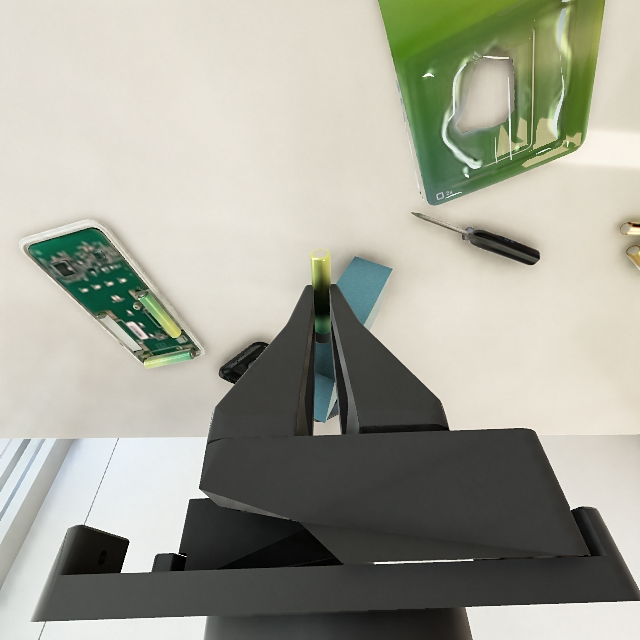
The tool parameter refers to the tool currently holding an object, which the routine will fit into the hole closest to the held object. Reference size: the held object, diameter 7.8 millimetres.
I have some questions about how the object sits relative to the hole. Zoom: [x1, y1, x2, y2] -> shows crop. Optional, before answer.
[300, 270, 410, 380]
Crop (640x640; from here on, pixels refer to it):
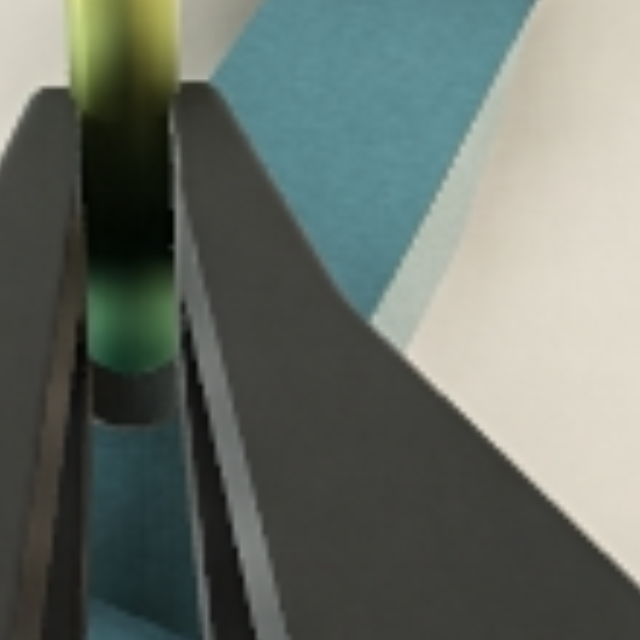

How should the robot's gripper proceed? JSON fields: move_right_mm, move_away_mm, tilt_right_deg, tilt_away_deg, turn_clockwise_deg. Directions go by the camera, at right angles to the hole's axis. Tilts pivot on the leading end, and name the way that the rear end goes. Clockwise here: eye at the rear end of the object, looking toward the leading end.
{"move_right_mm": -0.2, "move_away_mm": 2.2, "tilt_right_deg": 8, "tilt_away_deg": 0, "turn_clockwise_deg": 0}
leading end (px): [133, 348]
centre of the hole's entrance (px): [125, 383]
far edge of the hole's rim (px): [132, 343]
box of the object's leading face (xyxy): [85, 314, 182, 384]
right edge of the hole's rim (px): [182, 392]
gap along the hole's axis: 6.6 mm
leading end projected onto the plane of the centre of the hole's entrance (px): [124, 403]
